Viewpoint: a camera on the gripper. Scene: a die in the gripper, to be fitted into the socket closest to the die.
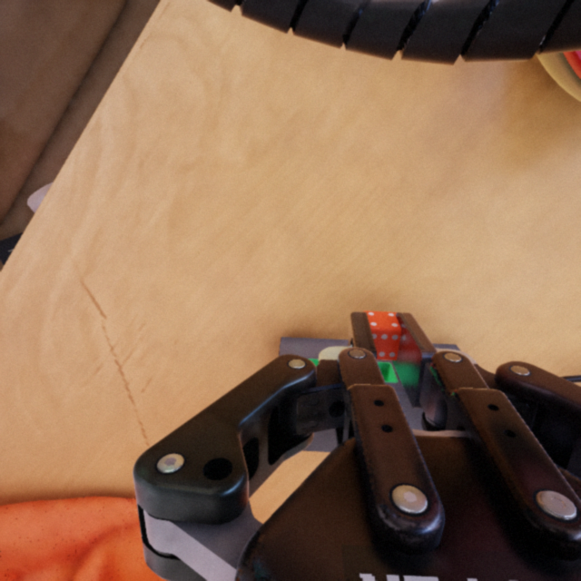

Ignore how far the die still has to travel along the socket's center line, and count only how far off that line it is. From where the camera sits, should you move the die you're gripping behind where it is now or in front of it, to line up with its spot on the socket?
Behind
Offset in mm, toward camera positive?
4.5 mm
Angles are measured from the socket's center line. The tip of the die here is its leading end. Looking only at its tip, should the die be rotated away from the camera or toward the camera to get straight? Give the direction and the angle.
Toward the camera, 7°
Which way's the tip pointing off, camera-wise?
Away from the camera.
